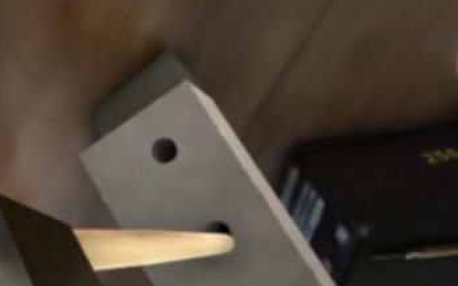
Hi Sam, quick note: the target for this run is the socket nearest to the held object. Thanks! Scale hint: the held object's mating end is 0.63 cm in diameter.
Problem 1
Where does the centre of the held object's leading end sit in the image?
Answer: (227, 243)
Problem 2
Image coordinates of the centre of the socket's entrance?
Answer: (216, 234)
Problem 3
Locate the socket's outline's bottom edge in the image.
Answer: (217, 248)
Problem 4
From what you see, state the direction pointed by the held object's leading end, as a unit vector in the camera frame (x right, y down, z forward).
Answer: [0.47, 0.12, 0.87]
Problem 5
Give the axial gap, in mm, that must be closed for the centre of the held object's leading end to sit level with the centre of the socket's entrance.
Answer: Hard to tell from nearly end-on: roughly 0 to 22 mm. A side view would help.
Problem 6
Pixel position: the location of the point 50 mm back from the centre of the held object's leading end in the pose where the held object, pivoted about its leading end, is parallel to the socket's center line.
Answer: (187, 253)
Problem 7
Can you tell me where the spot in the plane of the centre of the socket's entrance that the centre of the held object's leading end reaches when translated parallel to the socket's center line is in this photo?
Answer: (231, 242)
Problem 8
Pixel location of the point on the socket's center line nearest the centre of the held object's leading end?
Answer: (212, 235)
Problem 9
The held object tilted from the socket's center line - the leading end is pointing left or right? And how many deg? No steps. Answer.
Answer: right, 8°
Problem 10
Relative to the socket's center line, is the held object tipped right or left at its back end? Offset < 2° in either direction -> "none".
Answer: left
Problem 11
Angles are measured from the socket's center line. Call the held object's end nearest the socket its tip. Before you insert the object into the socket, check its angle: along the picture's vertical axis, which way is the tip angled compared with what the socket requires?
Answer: Down
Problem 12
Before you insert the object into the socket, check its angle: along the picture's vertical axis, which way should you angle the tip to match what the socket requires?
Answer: Up
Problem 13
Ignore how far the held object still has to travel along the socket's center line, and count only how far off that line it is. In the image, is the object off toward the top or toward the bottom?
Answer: Bottom
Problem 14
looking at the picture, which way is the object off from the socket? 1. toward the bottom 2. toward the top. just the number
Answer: 1
